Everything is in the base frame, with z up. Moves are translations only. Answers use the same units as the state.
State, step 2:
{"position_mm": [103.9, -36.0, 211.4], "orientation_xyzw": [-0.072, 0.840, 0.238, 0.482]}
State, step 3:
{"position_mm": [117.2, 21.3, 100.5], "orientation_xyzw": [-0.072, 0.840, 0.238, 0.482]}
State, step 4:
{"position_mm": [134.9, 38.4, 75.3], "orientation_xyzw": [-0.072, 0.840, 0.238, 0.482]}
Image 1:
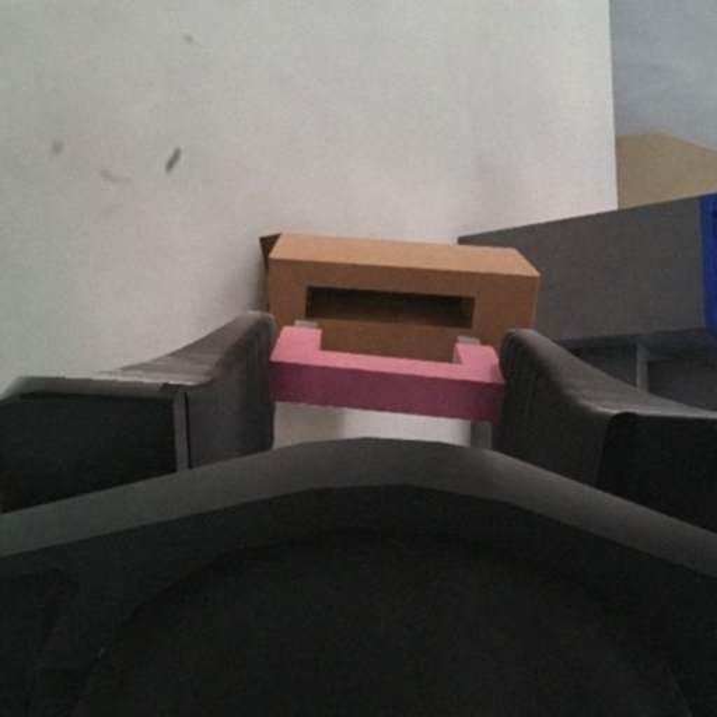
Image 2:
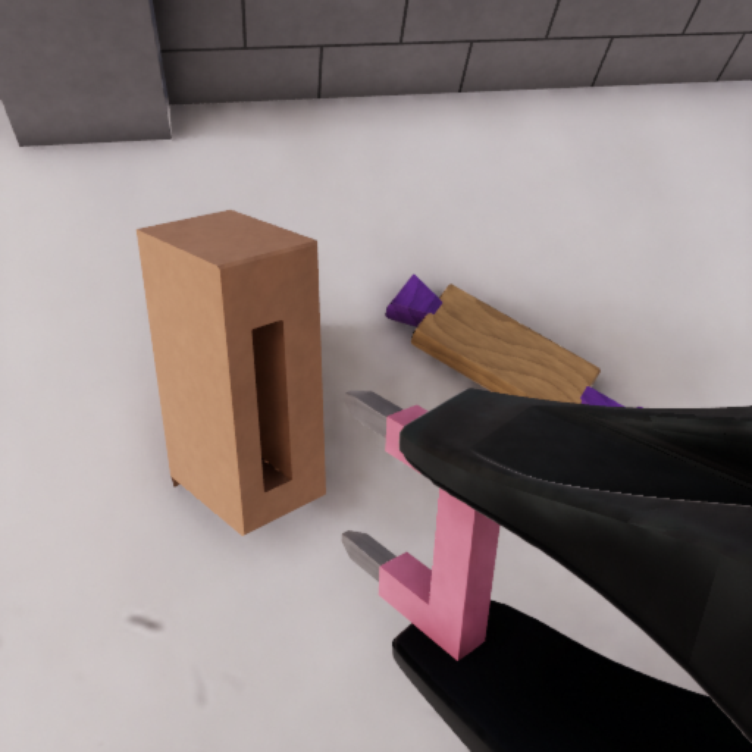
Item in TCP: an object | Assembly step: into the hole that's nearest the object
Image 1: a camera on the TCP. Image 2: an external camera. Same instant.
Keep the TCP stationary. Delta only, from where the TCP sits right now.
[0.0, 0.0, 0.0]
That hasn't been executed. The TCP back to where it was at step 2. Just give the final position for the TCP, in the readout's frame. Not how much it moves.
[103.9, -36.0, 211.4]
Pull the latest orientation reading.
[-0.072, 0.840, 0.238, 0.482]
